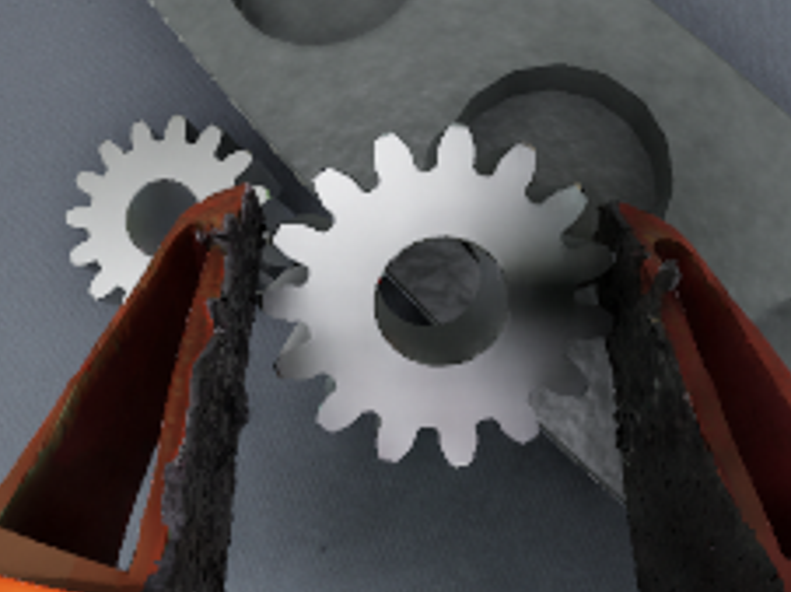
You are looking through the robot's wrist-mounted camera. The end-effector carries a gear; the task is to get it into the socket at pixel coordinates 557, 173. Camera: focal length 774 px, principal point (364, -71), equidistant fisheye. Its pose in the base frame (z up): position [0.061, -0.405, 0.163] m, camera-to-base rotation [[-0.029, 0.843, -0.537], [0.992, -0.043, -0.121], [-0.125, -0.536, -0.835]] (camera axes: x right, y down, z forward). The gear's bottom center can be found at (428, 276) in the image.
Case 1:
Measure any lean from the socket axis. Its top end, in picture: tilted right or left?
right

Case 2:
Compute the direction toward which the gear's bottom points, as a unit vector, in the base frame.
[-0.24, -0.11, -0.96]

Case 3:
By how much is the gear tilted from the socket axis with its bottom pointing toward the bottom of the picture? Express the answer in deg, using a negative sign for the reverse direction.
-14

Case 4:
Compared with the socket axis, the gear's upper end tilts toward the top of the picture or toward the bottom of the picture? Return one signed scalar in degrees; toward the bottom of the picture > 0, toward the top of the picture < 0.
+14

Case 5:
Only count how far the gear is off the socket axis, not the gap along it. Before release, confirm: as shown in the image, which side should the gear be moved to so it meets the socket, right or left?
Right

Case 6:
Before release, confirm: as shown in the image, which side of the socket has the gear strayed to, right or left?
Left

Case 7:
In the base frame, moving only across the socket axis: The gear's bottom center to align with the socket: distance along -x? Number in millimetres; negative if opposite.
+22

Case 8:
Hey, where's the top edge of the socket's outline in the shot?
(546, 64)

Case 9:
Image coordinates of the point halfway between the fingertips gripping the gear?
(435, 239)

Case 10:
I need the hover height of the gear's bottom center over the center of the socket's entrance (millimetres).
27 mm

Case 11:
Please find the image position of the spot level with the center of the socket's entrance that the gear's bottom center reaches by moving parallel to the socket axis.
(435, 294)

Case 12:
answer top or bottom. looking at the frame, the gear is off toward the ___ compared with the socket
bottom

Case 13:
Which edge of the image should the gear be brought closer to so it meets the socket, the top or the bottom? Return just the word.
top

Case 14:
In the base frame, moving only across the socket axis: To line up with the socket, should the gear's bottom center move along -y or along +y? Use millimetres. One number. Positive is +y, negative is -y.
+23

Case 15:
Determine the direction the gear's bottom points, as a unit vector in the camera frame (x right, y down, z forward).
[0.02, 0.32, 0.95]

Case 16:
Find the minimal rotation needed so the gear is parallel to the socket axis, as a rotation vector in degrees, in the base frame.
[6, -14, 0]
